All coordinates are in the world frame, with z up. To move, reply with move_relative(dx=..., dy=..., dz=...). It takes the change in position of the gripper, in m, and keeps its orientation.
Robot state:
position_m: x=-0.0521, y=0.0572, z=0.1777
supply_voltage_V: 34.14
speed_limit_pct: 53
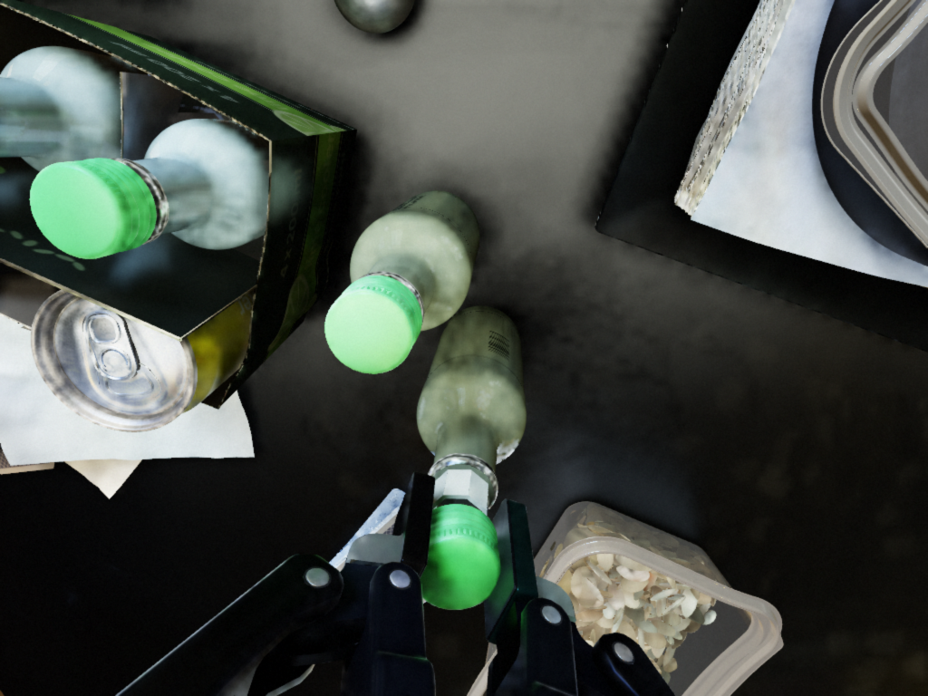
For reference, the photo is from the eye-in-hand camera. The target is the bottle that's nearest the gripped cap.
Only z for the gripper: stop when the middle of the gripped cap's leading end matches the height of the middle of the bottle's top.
move_relative(dx=0.0000, dy=0.0000, dz=-0.0083)
